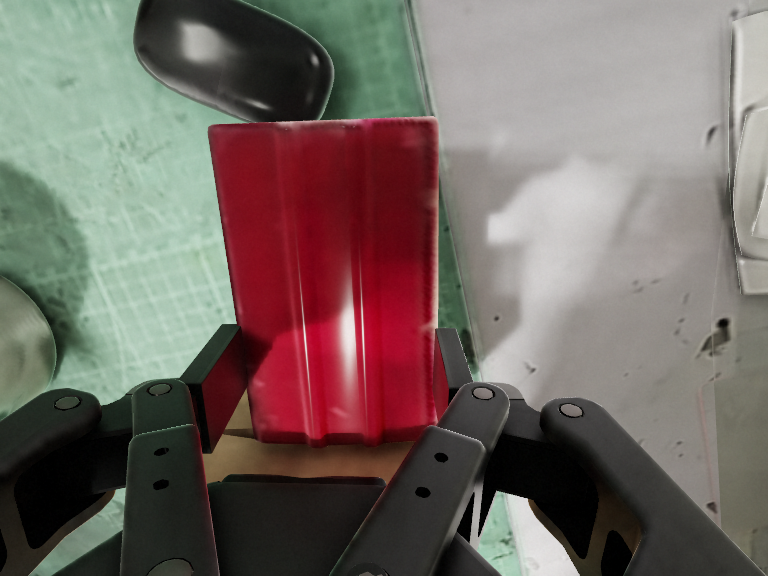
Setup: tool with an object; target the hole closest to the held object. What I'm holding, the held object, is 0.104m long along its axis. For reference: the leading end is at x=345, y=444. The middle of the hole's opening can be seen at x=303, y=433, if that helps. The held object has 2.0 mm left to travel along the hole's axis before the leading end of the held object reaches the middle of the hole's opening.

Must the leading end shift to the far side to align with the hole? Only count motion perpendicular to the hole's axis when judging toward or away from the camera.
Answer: yes
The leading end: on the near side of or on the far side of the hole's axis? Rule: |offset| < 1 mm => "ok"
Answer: near side
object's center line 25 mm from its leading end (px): x=340, y=379
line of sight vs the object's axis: 52°
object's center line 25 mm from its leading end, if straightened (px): x=339, y=380
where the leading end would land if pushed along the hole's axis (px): x=345, y=449
